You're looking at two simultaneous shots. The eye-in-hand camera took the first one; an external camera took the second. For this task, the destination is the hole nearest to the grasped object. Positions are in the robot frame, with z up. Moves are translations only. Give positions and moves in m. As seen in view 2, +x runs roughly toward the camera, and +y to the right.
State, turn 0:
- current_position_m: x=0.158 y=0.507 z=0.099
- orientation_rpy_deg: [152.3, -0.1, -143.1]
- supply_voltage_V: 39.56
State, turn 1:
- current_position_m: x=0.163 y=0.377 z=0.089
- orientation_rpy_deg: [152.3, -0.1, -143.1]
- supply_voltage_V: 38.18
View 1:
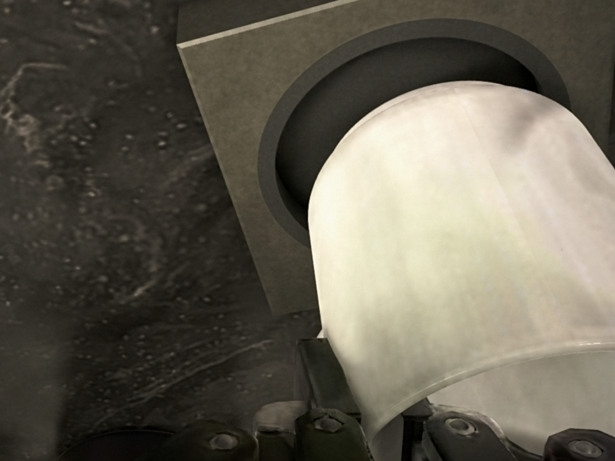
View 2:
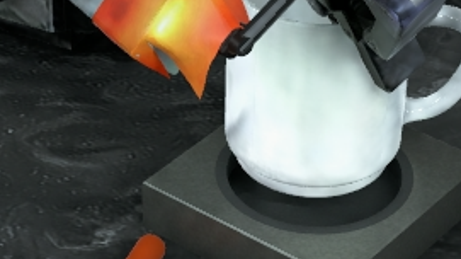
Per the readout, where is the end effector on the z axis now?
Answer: 0.089 m
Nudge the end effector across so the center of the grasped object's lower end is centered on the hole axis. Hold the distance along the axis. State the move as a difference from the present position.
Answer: x=0.010 y=0.001 z=0.000
